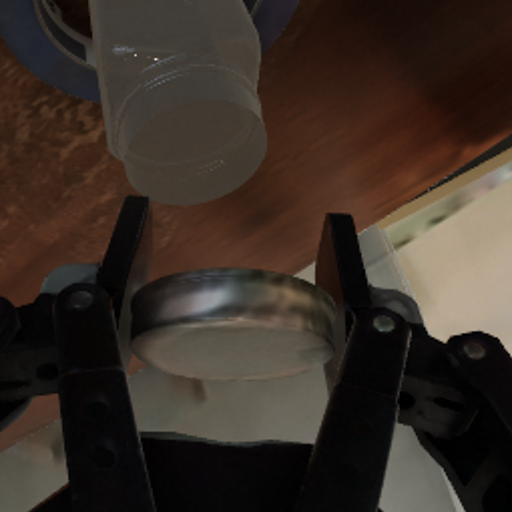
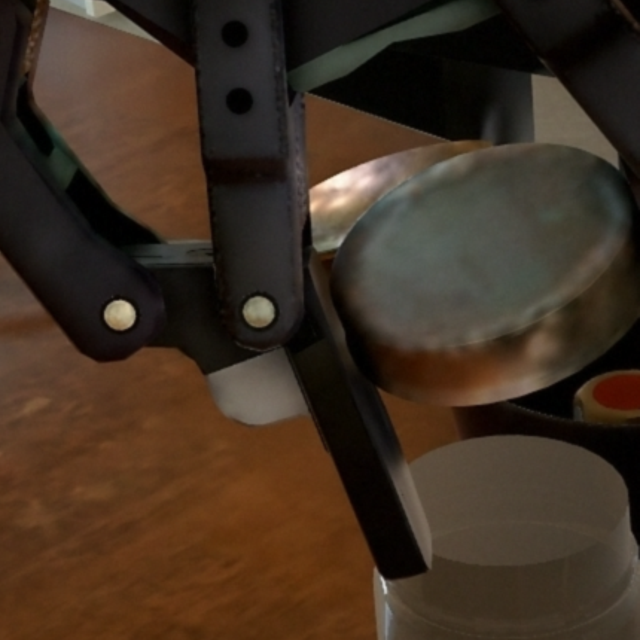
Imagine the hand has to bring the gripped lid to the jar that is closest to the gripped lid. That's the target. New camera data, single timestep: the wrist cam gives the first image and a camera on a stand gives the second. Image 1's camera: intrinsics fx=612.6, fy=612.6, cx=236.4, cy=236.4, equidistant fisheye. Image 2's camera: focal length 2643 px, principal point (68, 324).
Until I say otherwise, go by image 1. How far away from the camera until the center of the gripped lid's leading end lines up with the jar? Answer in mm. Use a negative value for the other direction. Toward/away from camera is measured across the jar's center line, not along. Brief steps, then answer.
Image 1: leading end at (233, 310), jar at (197, 157)
Image 2: leading end at (500, 297), jar at (505, 496)
Let g be the gap along the axis, d the offset away from image 1's camera, and s the offset to the right in image 1
s ≈ -1.6 mm
In image 1 it looks 34.5 mm out along the axis: 0.73 g + 0.68 d = 34.5
In image 2 it looks 28.2 mm out along the axis: 0.84 g - 0.53 d + 0.15 s = 28.2
Solving: g = 39.3 mm, d = 8.6 mm
Answer: -8.6
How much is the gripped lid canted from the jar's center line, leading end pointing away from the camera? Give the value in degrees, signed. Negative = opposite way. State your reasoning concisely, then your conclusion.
If it were straight, the gripped lid would be seen about 62° from end-on
It's seen about 68° from end-on
Its rear end leans 68 - 62 = 6° farther from the camera, so its leading end points closer to the camera
Answer: -6
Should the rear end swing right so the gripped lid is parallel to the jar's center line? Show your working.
Leading end at (233, 310)
10 mm back along its center line: (231, 353)
If it were straight, that would be at (244, 349)
The difference has a component of 12.9 px left
At about 4.67 px/mm, that's 12.9 / 4.67 = 2.8 mm
Its rear end leans asin(2.8 / 10) = 16° that way, so its leading end points right
Answer: Yes
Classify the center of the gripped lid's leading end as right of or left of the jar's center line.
Left
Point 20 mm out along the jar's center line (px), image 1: (214, 218)
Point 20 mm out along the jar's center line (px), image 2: (499, 383)
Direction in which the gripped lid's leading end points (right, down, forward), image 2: [0.38, 0.74, 0.56]
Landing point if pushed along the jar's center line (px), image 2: (513, 528)
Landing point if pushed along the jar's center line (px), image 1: (197, 180)
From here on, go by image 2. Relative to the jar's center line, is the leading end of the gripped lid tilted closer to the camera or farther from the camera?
Farther
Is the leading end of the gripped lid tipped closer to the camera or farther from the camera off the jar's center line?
Farther
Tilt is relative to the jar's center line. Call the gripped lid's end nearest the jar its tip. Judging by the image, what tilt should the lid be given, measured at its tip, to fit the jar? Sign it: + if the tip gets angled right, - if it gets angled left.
-14°
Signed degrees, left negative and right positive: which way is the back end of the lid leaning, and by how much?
-14°
